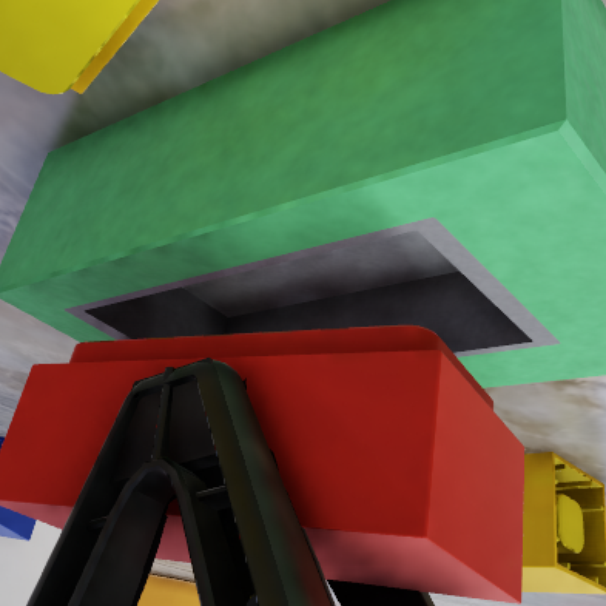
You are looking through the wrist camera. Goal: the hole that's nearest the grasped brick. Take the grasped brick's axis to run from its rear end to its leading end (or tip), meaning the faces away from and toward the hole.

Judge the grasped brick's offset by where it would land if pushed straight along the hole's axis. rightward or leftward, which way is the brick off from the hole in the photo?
leftward
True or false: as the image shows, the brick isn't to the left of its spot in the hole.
False
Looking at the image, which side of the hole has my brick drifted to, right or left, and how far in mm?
Left, 1.5 mm
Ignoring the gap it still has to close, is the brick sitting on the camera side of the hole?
Yes
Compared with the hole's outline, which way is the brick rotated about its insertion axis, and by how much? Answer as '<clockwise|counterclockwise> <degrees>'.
clockwise 9
